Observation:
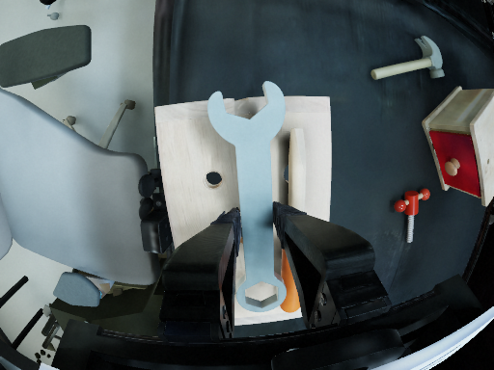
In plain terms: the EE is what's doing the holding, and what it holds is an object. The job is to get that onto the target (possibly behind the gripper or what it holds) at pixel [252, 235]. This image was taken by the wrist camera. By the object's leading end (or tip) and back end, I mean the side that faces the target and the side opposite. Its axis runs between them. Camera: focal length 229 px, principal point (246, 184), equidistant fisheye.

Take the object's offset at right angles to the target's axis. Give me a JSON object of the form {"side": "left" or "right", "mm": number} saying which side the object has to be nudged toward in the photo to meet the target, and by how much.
{"side": "left", "mm": 6.9}
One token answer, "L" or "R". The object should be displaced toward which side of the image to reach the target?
L
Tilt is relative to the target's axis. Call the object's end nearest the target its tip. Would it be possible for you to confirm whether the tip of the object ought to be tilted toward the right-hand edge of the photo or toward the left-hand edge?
It ought to be tilted toward the left-hand edge.
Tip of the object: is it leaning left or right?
Right.
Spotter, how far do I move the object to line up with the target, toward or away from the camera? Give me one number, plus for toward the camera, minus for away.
-25.7 mm
